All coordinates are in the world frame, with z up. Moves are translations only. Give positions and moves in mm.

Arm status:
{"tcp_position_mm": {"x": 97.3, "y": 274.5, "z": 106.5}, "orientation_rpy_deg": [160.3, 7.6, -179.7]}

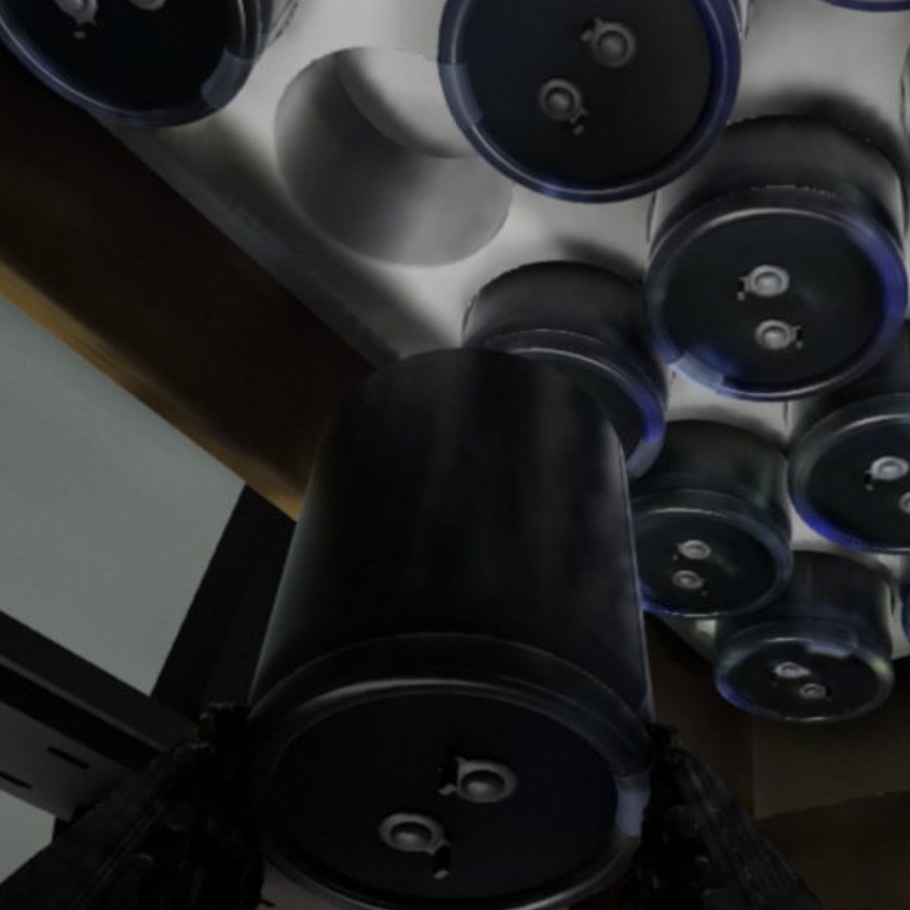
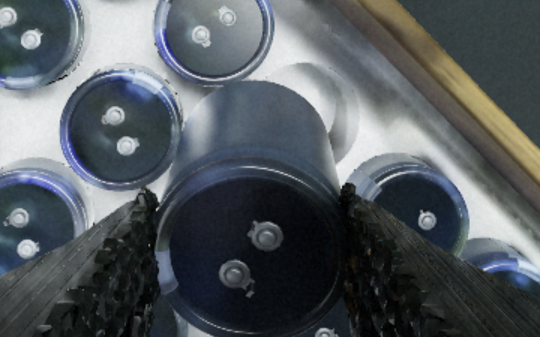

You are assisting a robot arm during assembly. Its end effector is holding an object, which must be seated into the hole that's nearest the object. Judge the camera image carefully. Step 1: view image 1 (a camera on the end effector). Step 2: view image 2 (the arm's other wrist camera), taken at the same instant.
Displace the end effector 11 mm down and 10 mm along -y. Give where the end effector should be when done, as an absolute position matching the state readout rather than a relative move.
{"x": 97.3, "y": 264.5, "z": 95.5}
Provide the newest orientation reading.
[160.3, 7.6, -179.7]
